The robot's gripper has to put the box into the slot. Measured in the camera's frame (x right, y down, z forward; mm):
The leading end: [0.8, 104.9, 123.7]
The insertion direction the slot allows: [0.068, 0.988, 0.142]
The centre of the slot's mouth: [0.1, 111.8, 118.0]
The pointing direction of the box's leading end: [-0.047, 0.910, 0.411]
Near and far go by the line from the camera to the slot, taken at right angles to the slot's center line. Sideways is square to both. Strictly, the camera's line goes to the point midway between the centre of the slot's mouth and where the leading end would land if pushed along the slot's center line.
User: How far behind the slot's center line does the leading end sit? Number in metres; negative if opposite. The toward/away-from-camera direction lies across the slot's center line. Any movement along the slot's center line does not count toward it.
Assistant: 0.0065
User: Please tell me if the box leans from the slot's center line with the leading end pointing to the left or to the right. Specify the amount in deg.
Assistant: 5.2° left
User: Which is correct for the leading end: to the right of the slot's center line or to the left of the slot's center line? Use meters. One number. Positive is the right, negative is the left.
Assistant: 0.0015
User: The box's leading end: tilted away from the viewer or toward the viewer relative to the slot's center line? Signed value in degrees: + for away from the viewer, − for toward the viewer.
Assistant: 16.7
